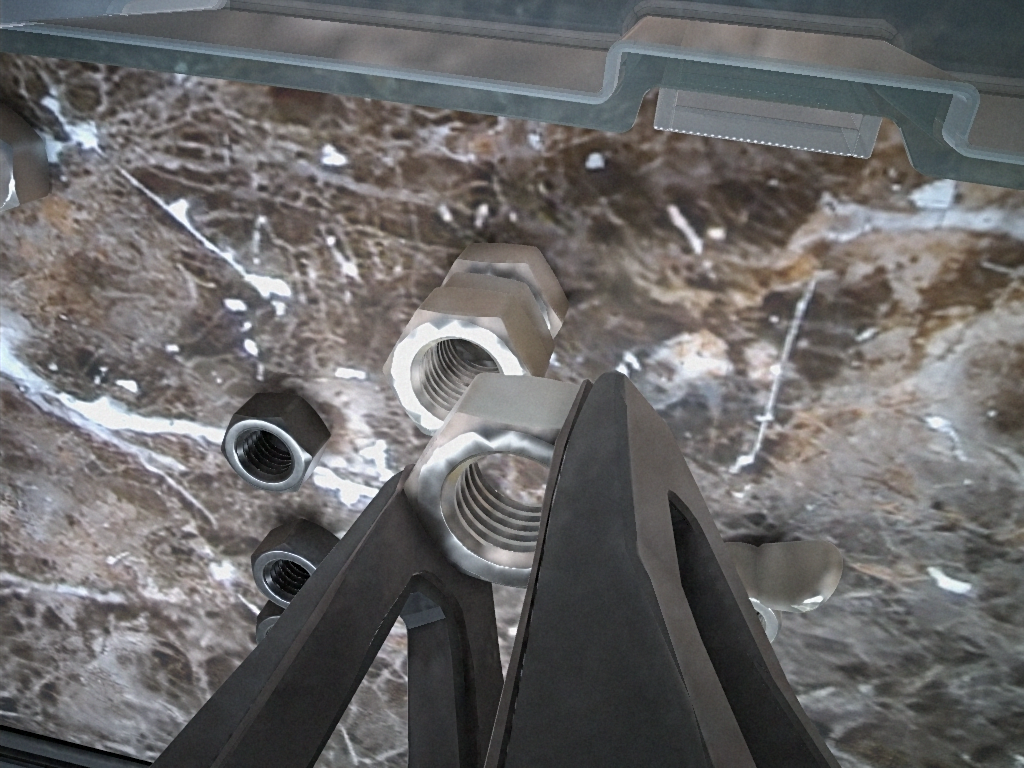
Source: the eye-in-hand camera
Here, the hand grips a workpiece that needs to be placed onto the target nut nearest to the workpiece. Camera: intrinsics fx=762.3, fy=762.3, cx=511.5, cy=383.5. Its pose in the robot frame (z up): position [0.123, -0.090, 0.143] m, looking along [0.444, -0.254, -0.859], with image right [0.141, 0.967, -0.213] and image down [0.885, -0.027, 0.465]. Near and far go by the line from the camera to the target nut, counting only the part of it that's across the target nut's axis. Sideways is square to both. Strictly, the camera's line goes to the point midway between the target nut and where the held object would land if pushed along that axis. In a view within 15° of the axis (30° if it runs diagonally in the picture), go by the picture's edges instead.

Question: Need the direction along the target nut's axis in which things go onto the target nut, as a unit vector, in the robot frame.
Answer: [0.00, 0.00, -1.00]
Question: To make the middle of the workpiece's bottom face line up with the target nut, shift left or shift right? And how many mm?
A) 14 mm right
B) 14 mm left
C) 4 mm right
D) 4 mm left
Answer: B
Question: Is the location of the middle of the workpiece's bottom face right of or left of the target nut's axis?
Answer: Right
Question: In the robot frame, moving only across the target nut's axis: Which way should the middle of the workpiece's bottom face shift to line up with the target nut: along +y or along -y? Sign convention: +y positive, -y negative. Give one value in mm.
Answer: -17
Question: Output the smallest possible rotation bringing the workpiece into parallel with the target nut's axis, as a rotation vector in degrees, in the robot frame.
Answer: [0, 0, 0]
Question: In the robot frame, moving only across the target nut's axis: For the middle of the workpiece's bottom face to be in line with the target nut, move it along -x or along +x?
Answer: +x
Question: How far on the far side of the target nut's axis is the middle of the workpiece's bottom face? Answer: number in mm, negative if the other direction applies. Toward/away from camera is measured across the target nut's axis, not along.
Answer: -10
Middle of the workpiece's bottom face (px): (530, 454)
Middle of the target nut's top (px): (457, 382)
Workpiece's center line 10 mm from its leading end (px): (513, 500)
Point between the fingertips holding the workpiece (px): (521, 466)
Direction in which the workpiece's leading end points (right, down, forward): [0.22, -0.46, 0.86]
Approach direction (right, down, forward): [0.21, -0.47, 0.86]
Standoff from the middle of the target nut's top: 24 mm
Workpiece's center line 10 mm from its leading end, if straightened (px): (514, 500)
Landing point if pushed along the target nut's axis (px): (559, 371)
